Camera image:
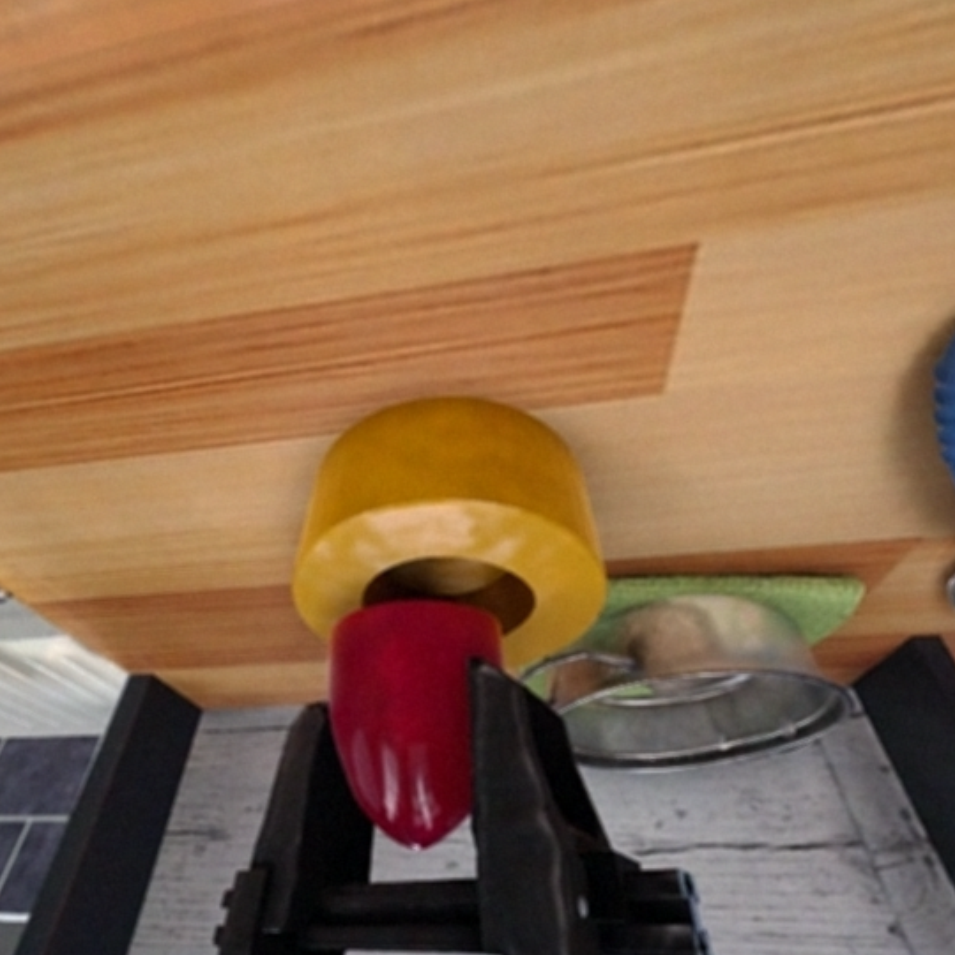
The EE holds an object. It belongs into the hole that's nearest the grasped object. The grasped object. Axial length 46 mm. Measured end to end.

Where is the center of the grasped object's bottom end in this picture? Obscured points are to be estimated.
(415, 636)
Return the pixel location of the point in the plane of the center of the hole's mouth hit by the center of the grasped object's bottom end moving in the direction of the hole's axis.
(416, 615)
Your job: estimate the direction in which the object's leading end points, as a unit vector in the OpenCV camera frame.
[-0.06, -0.87, 0.49]
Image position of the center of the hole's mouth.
(447, 610)
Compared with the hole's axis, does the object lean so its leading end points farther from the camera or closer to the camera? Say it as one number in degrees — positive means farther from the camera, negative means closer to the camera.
-7.4
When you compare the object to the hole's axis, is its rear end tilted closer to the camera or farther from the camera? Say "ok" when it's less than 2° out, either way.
Farther
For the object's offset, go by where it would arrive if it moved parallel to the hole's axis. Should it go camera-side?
Yes.
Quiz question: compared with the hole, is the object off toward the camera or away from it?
Away from it
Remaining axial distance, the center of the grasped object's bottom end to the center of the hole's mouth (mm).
6.1 mm
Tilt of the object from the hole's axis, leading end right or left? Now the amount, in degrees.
4.8° left
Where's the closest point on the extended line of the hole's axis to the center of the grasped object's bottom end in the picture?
(447, 631)
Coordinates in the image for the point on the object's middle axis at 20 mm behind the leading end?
(418, 718)
